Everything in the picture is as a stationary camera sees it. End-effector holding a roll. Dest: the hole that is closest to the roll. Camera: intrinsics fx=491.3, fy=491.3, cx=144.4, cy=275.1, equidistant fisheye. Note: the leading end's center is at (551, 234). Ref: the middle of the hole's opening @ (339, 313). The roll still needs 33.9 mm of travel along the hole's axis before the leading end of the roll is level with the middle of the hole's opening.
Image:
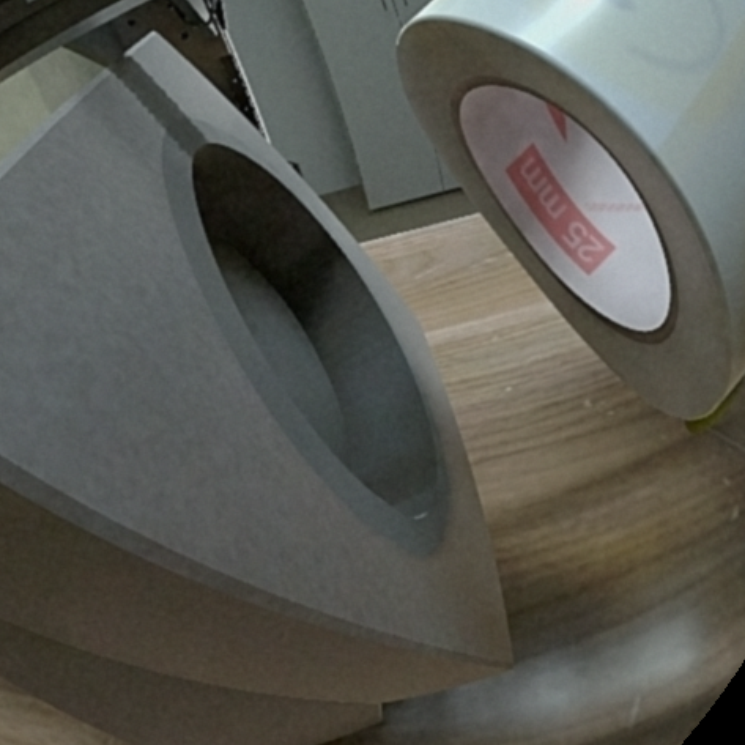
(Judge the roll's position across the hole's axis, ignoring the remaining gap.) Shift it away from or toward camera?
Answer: Away

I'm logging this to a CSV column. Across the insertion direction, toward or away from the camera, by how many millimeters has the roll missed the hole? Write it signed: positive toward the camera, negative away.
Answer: 5

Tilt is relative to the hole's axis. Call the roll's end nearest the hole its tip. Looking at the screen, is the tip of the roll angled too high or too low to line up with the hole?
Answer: Too low

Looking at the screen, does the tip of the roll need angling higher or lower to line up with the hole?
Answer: Higher

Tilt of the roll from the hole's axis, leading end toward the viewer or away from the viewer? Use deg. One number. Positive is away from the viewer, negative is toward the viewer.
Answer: -8.1

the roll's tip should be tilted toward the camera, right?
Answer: no

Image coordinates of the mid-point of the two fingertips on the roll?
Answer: (588, 229)

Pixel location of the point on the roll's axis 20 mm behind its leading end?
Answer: (633, 146)

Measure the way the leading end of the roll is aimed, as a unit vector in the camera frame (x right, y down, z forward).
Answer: [-0.69, 0.63, 0.36]

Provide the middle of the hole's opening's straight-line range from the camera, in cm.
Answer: 8.0 cm

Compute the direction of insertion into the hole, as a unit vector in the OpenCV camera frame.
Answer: [-0.67, 0.55, 0.51]

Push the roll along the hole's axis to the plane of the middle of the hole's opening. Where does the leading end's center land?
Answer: (358, 364)

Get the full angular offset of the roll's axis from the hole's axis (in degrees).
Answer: 10.0
